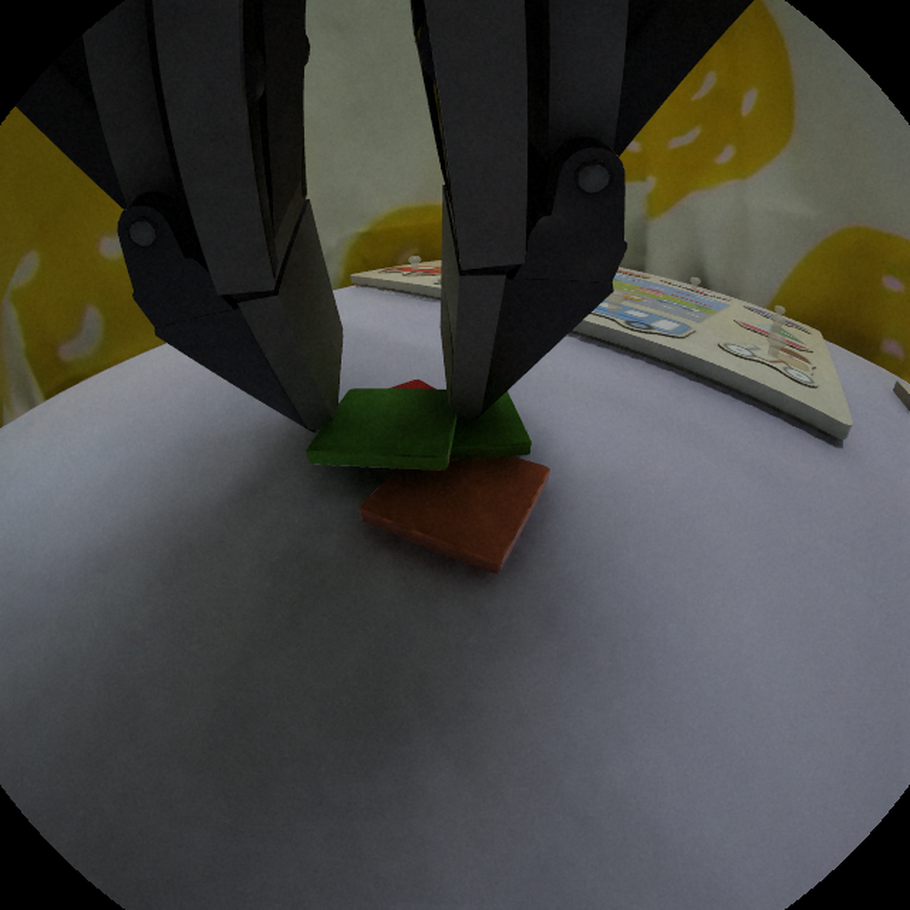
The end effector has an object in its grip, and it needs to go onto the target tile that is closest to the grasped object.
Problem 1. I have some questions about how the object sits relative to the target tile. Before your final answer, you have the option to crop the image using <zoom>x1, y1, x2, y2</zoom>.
<zoom>250, 210, 690, 650</zoom>
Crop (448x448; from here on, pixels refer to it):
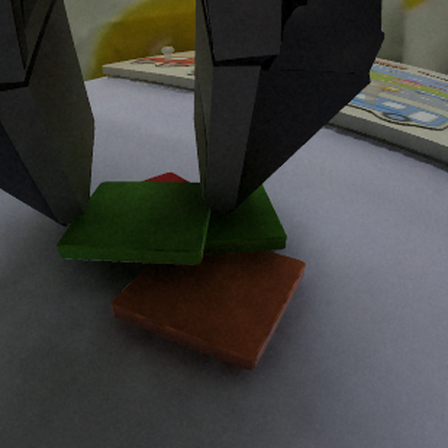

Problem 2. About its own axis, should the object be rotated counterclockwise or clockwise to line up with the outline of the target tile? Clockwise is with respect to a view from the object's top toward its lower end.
Counterclockwise

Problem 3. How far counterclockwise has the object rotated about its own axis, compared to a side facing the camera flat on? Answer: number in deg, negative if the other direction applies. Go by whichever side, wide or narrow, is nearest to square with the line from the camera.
-17

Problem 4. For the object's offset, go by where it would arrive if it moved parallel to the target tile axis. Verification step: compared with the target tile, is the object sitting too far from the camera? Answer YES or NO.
NO

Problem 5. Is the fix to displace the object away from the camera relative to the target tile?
Yes

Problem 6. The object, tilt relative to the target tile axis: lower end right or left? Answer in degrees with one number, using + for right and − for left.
0

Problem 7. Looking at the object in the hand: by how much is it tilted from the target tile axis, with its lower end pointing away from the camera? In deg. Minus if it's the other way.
0

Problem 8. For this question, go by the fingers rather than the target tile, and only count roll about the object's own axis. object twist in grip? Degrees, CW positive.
+11°

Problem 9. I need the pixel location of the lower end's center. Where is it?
(143, 223)

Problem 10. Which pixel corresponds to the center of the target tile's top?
(212, 207)

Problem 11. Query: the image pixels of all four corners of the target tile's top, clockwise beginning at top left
(152, 184), (260, 178), (289, 237), (148, 246)

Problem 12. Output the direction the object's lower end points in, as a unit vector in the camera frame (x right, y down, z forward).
[0.02, 0.82, 0.58]

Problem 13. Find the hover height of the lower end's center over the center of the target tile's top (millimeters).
0.3

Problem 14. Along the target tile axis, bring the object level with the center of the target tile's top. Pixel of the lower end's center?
(143, 224)
